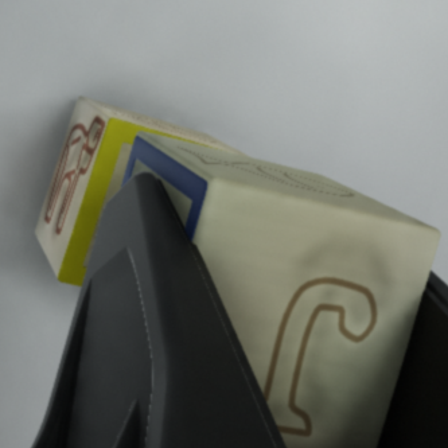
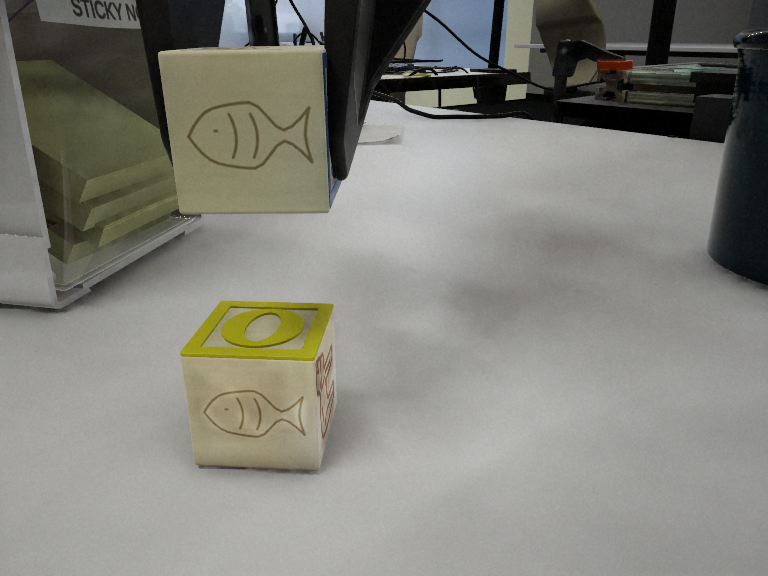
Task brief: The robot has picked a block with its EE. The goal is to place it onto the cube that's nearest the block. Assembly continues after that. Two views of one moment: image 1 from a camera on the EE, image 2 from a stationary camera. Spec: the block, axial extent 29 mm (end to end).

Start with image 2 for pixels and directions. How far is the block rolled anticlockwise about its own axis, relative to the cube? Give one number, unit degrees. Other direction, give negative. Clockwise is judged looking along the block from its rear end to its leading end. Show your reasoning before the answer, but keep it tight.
Across its leading end, its midline runs from (200, 196) to (337, 195)
Matched to the cube, that would run from (201, 196) to (337, 196)
So it's rolled about 2° anticlockwise
Final answer: +2
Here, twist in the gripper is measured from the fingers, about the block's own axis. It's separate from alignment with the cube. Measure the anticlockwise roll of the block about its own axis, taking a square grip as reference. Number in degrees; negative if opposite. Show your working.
Across its leading end, its midline runs from (200, 196) to (337, 195)
Square in the fingers, that would run from (200, 196) to (337, 195)
So it's rolled about 0°
Final answer: 0
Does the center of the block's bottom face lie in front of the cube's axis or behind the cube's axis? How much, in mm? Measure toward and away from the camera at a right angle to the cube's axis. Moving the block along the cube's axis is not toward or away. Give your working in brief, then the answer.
Image 2: leading end at (268, 196), cube at (263, 326)
Image 1: leading end at (204, 253), cube at (163, 220)
Let g be the gap along the axis, d the offset away from image 2's camera, and s the offset to the right in image 2
s ≈ 3.3 mm
In image 2 it looks 27.0 mm out along the axis: 0.91 g + 0.42 d = 27.0
In image 1 it looks -0.6 mm across the axis (down is positive): 0.74 d + 0.67 s = -0.6
Solving: g = 31.4 mm, d = -3.8 mm
Final answer: In front, 3.8 mm
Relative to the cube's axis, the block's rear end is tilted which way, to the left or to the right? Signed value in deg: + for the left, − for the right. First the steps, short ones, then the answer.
Leading end at (268, 196)
20 mm back along its center line: (260, 97)
If it were straight, that would be at (262, 97)
The difference has a component of 1.7 px to the left
At about 5.11 px/mm, that's 1.7 / 5.11 = 0.3 mm
Its rear end leans asin(0.3 / 20) = 1° that way, so its leading end points to the right
Final answer: +1
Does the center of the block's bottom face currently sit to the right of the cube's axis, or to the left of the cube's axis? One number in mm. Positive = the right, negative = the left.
+3.3
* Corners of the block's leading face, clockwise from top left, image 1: (135, 128), (324, 175), (268, 367), (76, 338)
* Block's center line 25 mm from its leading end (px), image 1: (280, 321)
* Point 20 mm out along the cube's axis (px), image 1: (199, 255)
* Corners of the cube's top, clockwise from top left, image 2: (220, 299), (334, 303), (314, 357), (178, 353)
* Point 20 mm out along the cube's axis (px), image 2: (256, 244)
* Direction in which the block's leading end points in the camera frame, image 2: [0.02, 0.93, 0.37]
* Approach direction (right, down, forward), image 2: [0.00, 0.93, 0.37]
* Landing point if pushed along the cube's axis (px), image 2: (278, 331)
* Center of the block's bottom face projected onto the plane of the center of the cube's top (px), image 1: (145, 198)
